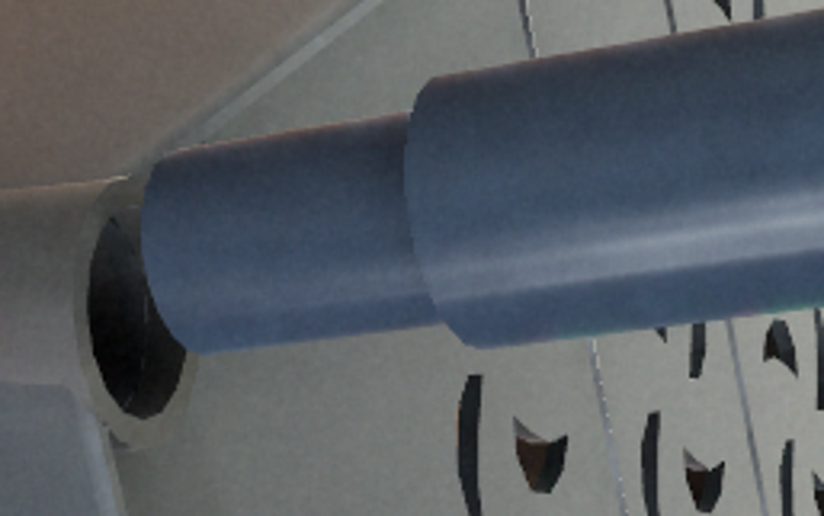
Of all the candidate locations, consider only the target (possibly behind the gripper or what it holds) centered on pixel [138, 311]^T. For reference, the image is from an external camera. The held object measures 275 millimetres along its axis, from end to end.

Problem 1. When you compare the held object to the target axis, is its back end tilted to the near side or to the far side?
near side
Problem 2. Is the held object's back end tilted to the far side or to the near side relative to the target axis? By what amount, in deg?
2° to the near side
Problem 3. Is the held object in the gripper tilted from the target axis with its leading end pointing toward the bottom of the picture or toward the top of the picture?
down
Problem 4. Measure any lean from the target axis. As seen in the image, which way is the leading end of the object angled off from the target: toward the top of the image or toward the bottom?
bottom
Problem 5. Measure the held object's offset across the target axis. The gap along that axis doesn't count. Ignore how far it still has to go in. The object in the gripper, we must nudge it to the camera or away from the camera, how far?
Away from the camera, 1 mm.
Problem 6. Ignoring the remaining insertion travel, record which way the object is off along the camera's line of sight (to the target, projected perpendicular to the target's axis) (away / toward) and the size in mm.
Toward, 1 mm
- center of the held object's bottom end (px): [193, 251]
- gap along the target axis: 5 mm
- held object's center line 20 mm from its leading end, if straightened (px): [504, 228]
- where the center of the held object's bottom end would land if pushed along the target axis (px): [128, 256]
